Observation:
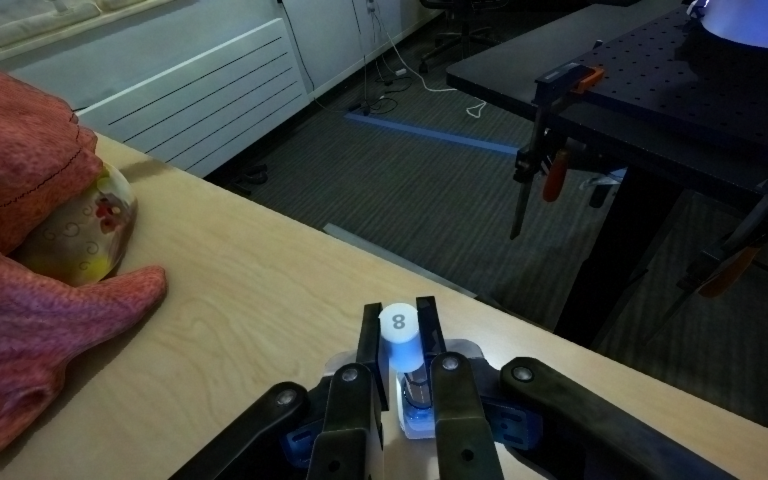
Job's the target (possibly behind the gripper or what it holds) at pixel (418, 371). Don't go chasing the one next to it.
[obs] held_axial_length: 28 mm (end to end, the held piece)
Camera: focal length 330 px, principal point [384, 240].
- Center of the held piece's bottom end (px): [406, 352]
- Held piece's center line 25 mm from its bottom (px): [399, 324]
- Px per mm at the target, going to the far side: 2.2
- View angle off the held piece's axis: 24°
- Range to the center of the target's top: 16.2 cm
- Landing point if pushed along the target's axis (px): [408, 362]
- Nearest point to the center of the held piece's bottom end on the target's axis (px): [416, 360]

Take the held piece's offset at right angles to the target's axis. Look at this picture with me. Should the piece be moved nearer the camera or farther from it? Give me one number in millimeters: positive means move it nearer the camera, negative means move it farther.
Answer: +4.7 mm

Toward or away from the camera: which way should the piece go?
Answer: Toward the camera

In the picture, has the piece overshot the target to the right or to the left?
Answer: It has overshot to the left.

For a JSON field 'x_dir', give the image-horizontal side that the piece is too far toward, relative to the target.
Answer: left
